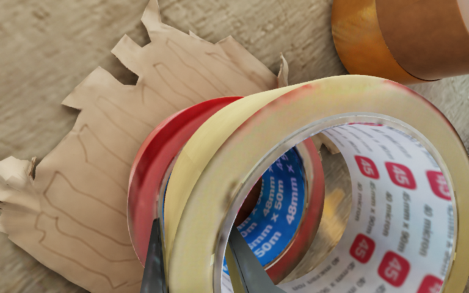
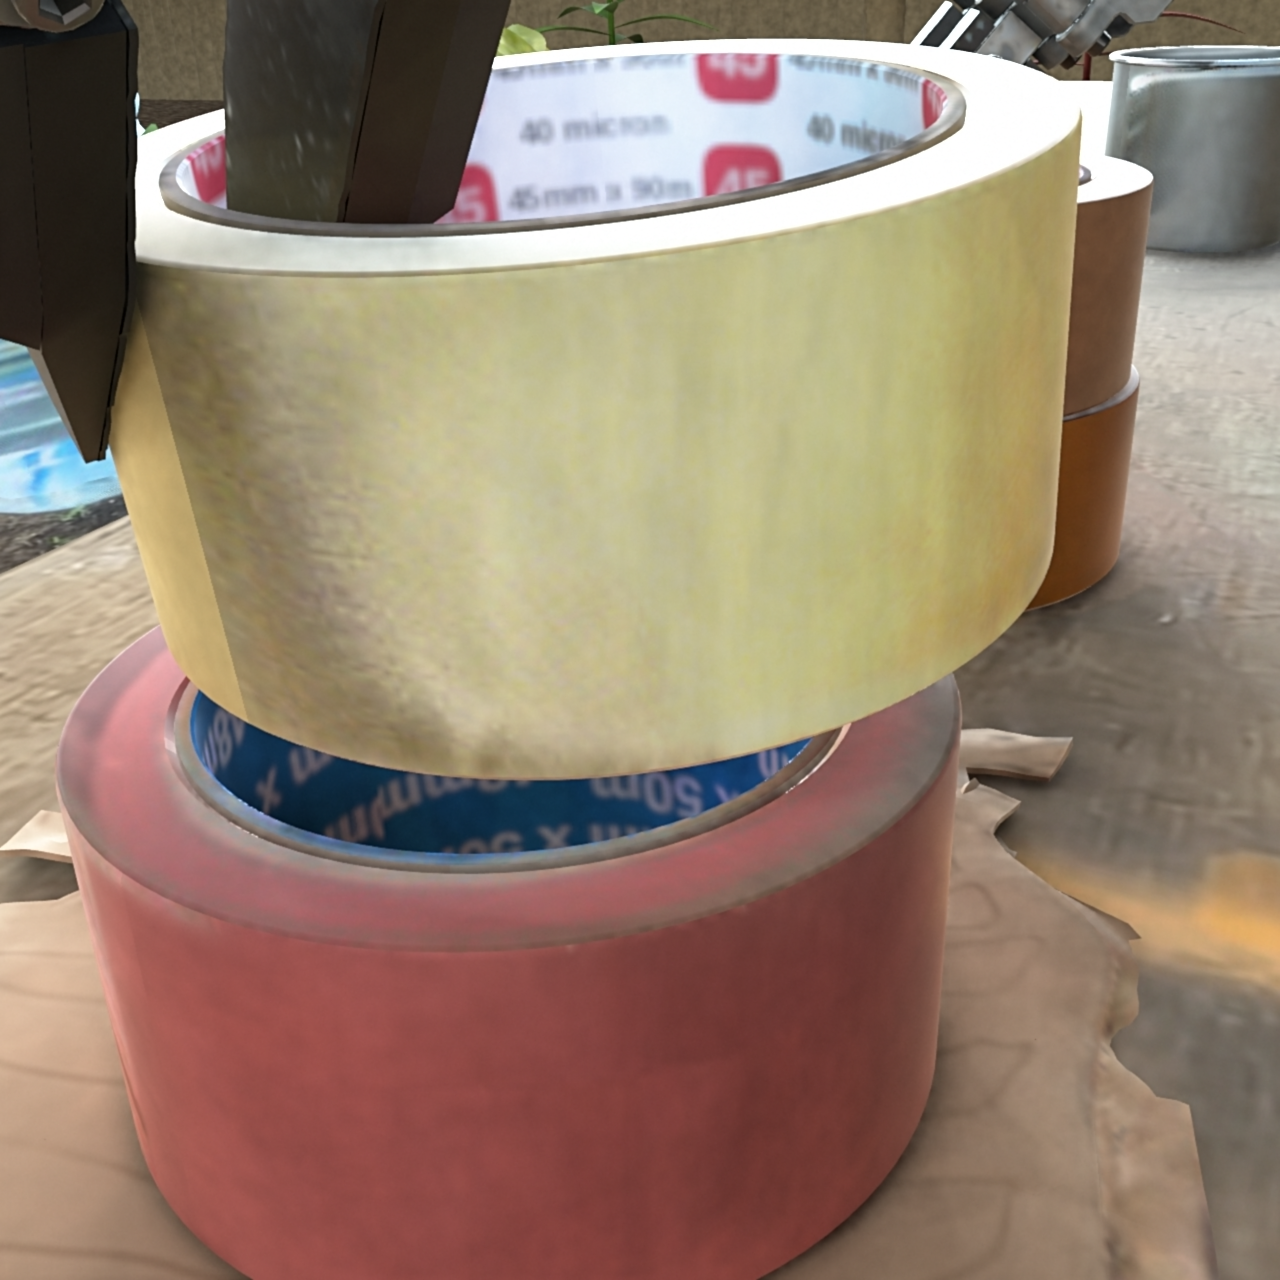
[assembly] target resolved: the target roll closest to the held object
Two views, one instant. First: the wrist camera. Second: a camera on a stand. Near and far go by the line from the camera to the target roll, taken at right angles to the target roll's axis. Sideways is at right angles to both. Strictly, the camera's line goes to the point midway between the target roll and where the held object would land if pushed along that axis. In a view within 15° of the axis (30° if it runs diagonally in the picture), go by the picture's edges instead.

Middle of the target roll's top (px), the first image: (240, 202)
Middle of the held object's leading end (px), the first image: (280, 205)
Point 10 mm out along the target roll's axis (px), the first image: (249, 208)
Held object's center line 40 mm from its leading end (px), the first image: (340, 249)
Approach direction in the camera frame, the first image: [-0.36, -0.06, 0.93]
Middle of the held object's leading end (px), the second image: (604, 528)
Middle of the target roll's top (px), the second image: (515, 675)
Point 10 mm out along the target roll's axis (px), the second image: (509, 597)
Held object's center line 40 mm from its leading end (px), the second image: (567, 177)
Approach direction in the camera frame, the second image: [0.03, 0.90, 0.43]
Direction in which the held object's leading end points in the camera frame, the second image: [0.08, 0.86, 0.50]
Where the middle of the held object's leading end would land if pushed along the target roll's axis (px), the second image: (609, 646)
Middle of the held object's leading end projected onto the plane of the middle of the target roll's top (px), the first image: (264, 197)
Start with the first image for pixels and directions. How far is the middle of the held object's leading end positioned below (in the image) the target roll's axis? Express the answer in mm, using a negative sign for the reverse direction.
-8.1
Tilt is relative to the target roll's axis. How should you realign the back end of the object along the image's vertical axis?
Tilt it up
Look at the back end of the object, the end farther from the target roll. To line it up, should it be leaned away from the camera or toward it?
Away
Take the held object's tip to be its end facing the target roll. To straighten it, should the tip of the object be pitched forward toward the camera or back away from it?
The tip should be pitched forward toward the camera.
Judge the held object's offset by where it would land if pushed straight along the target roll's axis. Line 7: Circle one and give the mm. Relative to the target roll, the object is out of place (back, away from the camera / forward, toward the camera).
Back, away from the camera, 10.2 mm
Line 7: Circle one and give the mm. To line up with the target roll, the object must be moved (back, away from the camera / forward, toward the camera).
Forward, toward the camera, 10.2 mm
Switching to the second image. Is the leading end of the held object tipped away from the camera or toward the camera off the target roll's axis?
Away
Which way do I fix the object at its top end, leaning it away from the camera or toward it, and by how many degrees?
Away from the camera, 5°
